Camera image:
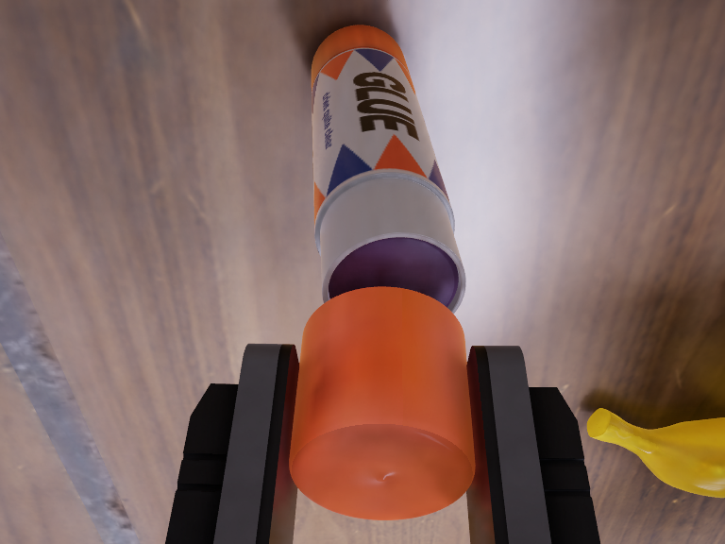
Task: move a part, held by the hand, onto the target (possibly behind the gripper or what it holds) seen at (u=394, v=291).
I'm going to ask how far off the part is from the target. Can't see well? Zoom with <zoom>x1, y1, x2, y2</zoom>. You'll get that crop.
<zoom>120, 104, 560, 544</zoom>
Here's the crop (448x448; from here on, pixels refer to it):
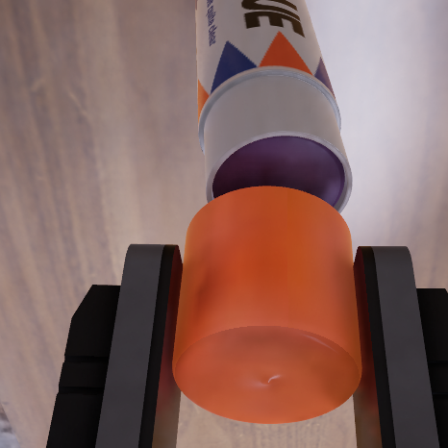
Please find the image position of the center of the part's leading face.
[268, 244]
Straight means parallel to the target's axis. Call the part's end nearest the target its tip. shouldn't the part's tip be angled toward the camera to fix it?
no
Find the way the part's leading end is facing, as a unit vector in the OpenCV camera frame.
[0.03, -0.68, 0.74]
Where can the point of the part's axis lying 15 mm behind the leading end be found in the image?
[267, 321]
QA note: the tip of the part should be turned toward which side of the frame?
Left
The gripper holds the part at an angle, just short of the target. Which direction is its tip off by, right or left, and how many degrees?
Right, 6.2 degrees
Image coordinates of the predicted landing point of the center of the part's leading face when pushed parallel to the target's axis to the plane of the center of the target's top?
[264, 214]
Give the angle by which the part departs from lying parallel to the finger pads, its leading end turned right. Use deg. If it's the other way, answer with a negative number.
+0.4
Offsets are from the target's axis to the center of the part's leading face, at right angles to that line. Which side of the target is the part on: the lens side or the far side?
the far side
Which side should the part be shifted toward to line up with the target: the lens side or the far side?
the lens side
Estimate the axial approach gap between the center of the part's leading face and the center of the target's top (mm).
7.2
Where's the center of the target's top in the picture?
[279, 191]
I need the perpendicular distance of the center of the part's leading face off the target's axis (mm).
5.8
